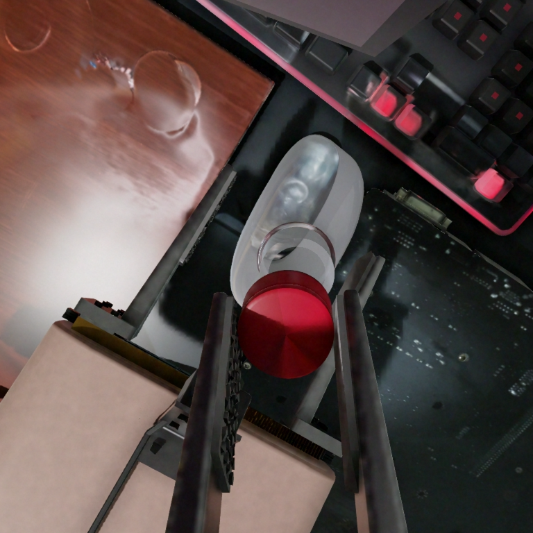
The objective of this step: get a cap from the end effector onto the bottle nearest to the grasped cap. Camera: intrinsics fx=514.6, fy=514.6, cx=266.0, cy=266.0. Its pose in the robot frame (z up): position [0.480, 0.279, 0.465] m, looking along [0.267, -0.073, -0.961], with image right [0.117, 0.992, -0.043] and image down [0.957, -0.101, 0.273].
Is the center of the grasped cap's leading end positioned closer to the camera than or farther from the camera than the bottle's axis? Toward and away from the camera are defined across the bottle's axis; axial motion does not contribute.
farther
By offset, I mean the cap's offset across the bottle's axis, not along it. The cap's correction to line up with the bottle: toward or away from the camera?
Toward
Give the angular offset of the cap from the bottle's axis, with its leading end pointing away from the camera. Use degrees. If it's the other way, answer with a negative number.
0
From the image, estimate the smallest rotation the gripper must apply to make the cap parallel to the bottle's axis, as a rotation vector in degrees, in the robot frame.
[-1, 0, 0]
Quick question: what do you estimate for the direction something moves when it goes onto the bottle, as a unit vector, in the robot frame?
[0.00, 0.00, -1.00]
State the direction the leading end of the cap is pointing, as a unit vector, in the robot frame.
[0.00, 0.02, -1.00]
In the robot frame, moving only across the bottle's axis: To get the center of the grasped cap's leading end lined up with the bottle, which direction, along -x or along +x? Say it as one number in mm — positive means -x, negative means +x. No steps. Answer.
12
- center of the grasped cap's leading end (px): [287, 313]
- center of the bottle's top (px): [296, 274]
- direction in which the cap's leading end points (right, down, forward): [0.06, -0.27, 0.96]
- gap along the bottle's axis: 3 mm
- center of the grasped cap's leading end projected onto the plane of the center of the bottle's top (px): [287, 310]
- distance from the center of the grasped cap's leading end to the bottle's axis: 13 mm
